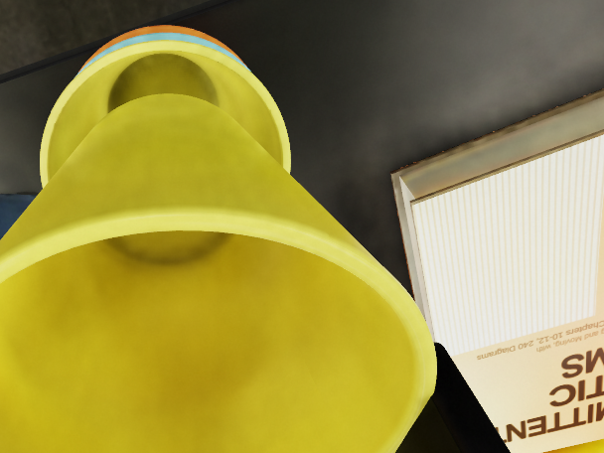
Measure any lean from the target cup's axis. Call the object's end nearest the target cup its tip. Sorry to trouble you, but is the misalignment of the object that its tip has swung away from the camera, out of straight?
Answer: No
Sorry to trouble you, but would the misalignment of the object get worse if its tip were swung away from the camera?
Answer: No
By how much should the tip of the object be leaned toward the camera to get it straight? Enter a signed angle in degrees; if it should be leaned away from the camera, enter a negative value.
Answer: -4°
